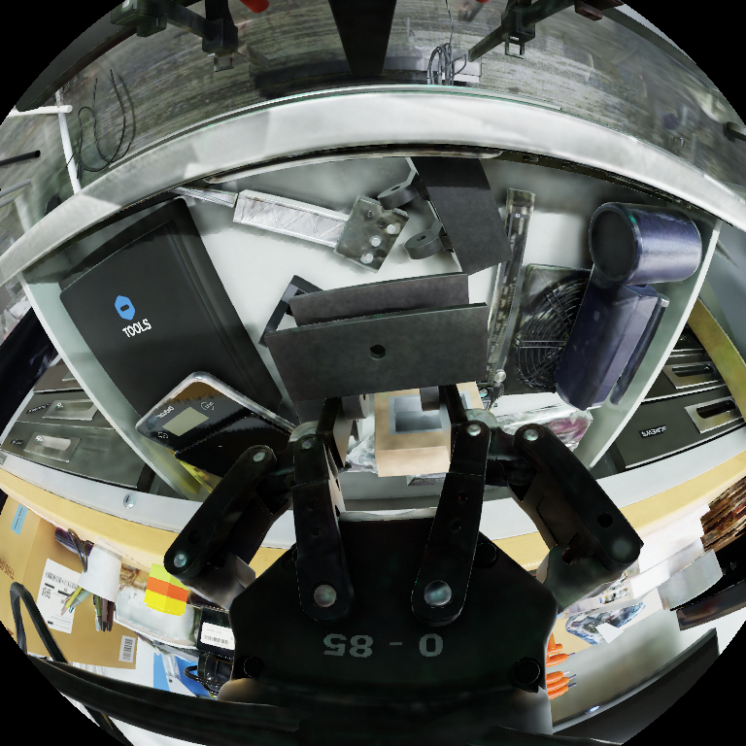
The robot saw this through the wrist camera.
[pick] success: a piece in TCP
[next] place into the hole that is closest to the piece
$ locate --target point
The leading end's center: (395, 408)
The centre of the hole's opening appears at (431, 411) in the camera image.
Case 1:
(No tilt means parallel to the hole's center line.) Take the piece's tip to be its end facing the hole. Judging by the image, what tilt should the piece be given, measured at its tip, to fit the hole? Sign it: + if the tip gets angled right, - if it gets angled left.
-5.2°
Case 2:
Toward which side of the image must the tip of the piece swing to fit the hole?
Left
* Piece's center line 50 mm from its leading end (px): (376, 314)
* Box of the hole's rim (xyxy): [393, 393, 472, 432]
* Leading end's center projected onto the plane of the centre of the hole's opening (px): (397, 442)
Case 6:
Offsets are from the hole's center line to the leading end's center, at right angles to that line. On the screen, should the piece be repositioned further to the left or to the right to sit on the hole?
It should be repositioned further to the right.
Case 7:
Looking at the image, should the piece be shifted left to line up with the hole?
No
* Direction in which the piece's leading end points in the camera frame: [0.18, 0.77, 0.61]
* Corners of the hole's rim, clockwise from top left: (393, 398), (463, 393), (472, 425), (395, 432)
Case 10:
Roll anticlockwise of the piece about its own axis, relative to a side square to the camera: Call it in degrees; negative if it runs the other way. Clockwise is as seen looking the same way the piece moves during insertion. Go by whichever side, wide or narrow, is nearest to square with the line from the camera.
-6.8
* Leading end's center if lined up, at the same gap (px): (433, 376)
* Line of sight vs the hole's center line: 40.2 deg
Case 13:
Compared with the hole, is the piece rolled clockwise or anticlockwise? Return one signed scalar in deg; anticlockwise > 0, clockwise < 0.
-1.4
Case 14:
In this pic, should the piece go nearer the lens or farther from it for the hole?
Farther
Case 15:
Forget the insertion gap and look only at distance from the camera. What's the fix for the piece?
Move it away from the camera.
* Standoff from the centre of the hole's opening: 28.2 mm
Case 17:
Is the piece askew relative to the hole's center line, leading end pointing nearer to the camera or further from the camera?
Nearer
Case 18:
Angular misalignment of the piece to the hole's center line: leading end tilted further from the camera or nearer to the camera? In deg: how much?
Nearer, 3.5 deg
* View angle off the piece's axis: 45.0 deg
